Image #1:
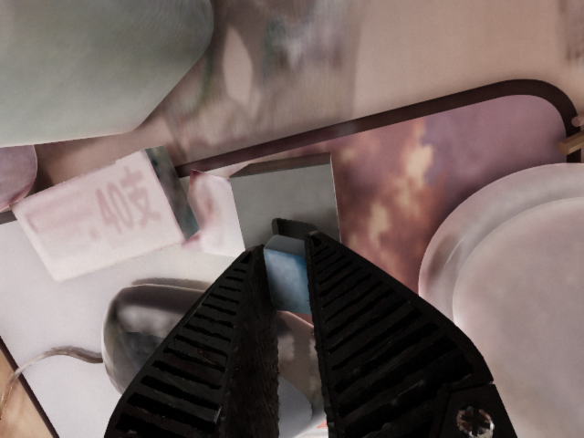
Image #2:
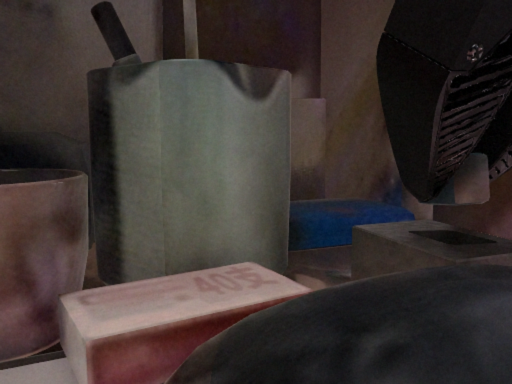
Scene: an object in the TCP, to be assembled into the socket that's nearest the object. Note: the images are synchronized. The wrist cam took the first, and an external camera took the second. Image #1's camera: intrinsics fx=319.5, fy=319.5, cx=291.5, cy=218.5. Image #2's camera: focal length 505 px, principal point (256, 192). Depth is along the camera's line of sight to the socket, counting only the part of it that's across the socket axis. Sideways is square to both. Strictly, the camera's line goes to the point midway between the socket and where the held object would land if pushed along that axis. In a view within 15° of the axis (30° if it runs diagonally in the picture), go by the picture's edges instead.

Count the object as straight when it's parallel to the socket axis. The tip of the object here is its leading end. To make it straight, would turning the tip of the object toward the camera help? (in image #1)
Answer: Yes
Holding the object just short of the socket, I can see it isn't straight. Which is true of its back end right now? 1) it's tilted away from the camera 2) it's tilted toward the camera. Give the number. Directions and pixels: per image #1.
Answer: 2
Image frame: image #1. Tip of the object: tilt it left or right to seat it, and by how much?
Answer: Left by 3°
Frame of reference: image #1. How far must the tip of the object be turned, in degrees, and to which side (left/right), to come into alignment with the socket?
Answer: 3 degrees, left
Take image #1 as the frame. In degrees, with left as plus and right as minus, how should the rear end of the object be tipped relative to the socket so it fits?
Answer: -3°
